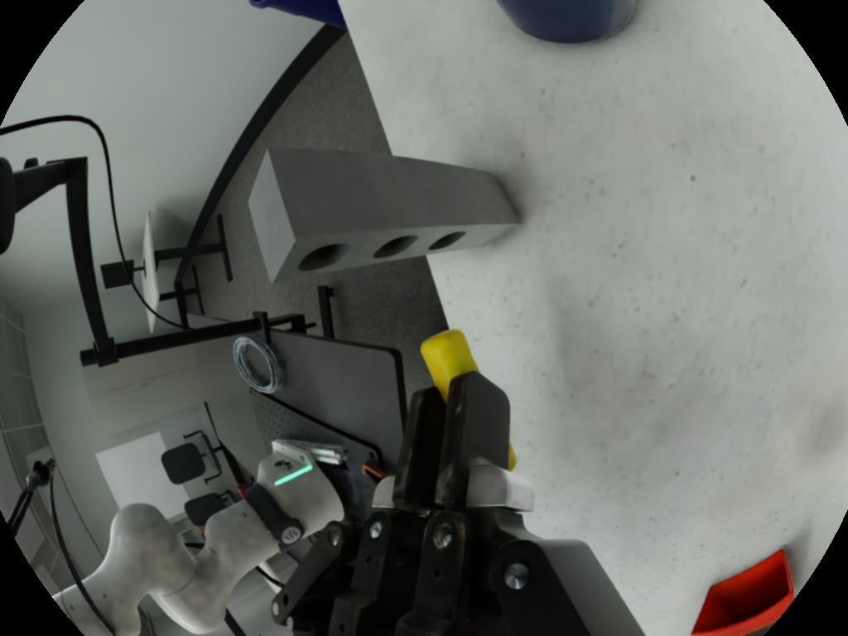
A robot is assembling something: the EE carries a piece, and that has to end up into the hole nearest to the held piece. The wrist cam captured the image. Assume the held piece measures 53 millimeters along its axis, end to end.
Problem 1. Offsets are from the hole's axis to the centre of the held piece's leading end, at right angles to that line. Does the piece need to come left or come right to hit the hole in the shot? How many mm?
Left, 0.9 mm
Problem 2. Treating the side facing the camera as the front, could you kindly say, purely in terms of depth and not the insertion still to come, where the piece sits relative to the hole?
In front of it
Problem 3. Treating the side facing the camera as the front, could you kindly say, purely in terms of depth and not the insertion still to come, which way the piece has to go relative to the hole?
Toward the back
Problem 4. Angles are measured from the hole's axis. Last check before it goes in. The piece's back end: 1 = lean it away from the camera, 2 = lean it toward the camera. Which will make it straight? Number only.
2
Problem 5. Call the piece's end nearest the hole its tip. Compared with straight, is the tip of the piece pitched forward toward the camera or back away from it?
The tip is pitched forward toward the camera.
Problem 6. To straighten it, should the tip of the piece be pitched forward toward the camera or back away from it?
The tip should be pitched back away from the camera.
